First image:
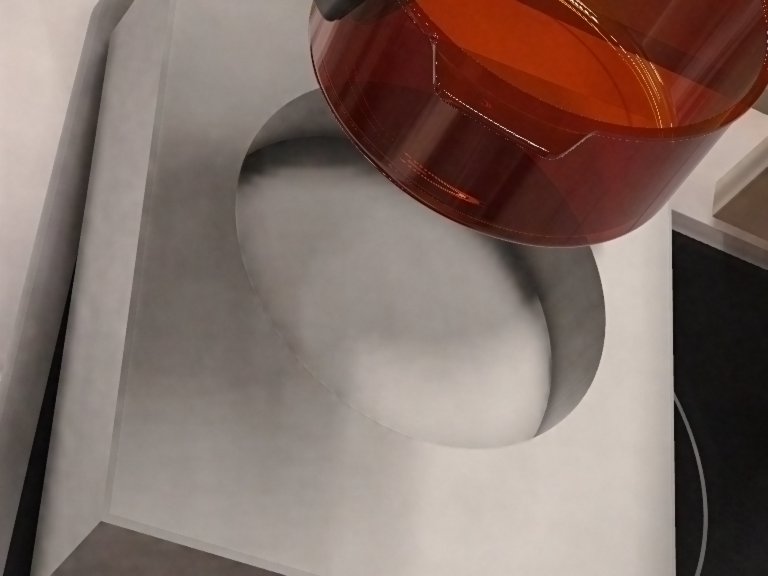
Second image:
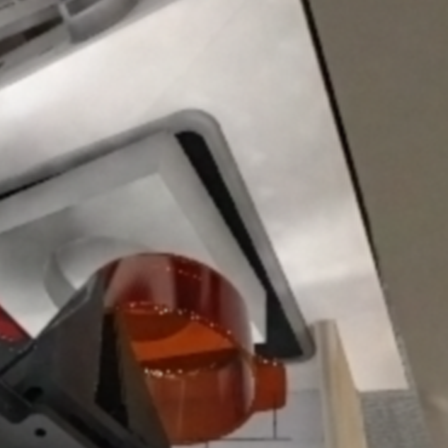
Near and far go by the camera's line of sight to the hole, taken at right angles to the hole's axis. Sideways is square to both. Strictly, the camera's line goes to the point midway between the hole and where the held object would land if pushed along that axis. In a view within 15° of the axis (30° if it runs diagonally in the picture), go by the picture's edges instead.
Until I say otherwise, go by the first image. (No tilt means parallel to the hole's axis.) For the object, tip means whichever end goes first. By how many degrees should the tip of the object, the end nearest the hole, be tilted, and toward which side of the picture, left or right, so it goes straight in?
8° to the left
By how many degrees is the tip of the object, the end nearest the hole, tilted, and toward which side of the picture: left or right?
8° to the right
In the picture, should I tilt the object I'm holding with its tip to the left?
Yes
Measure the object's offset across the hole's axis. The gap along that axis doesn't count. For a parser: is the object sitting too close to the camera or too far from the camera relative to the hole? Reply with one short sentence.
It is too far from the camera.
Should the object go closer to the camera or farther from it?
Closer
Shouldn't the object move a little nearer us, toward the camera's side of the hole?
Yes
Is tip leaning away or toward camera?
toward
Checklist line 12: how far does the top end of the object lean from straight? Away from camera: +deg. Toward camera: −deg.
2°
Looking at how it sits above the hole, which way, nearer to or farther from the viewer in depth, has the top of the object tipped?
Away from the viewer
